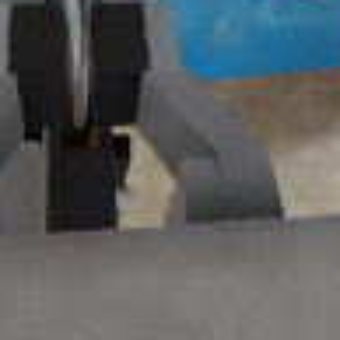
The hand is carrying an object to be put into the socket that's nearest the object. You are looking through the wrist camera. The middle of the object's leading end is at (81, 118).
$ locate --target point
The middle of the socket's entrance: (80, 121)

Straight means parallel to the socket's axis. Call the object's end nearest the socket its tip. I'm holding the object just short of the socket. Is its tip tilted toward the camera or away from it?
Away from the camera.
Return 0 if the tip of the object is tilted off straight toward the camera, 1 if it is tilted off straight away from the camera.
1
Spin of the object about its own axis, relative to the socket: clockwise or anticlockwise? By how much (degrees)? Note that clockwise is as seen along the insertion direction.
Unclear from this view: somewhere between 35° clockwise and 6° clockwise. A closer look or another angle would help.
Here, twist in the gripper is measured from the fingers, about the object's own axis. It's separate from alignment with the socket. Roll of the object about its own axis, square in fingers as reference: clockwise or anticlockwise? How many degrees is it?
Can't tell exactly from this view: somewhere between 31° clockwise and 2° clockwise. A closer look or another angle would help.
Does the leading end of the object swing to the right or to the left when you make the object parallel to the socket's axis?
Left
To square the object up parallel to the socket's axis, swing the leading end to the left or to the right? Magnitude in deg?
5° left
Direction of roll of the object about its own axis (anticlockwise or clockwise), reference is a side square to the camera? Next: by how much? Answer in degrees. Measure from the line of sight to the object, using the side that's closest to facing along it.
Hard to tell from this view: probably between 26° clockwise and 2° anticlockwise. I'd look again from closer, or from another side.
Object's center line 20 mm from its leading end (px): (80, 69)
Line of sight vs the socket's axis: 34°
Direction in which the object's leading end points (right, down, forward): [-0.10, 0.54, 0.84]
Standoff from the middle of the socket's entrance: 1.7 mm
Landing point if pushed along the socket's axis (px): (80, 122)
